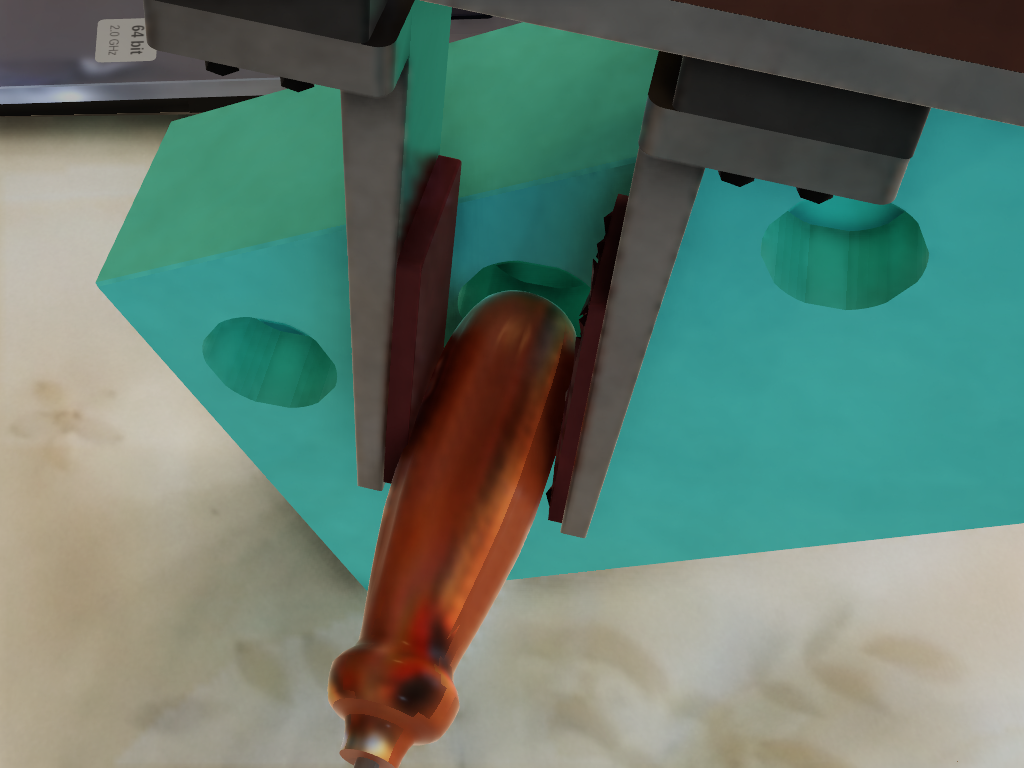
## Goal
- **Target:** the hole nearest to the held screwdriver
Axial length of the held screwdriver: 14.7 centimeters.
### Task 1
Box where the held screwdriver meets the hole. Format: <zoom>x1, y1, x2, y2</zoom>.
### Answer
<zoom>230, 50, 830, 650</zoom>
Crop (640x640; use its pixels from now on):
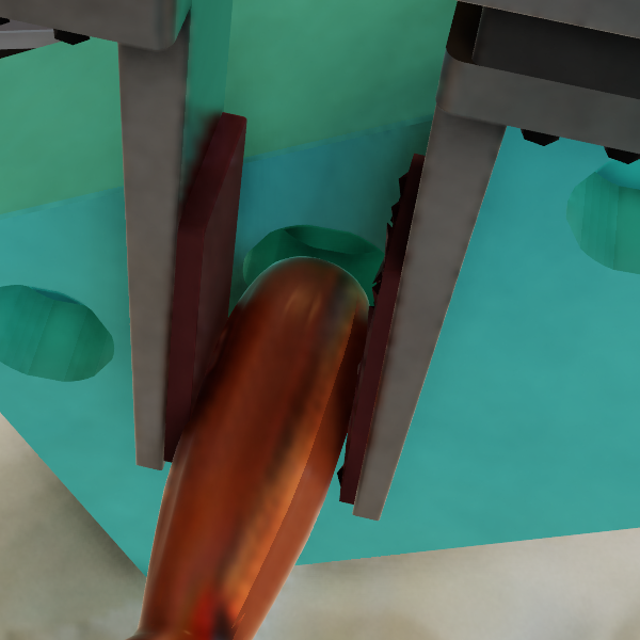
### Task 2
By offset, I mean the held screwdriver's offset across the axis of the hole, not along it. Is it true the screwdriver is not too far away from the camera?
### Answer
Yes
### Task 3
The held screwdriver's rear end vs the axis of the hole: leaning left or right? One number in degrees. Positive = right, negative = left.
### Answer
-6
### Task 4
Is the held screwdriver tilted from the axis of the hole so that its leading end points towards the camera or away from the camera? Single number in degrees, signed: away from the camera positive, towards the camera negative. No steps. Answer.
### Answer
-8
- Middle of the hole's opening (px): (321, 281)
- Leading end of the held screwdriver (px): (321, 277)
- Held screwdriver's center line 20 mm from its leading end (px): (277, 398)
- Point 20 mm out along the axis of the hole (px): (296, 394)
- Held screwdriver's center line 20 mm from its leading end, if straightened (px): (295, 391)
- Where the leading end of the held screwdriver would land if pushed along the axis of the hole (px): (323, 267)
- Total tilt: 10°
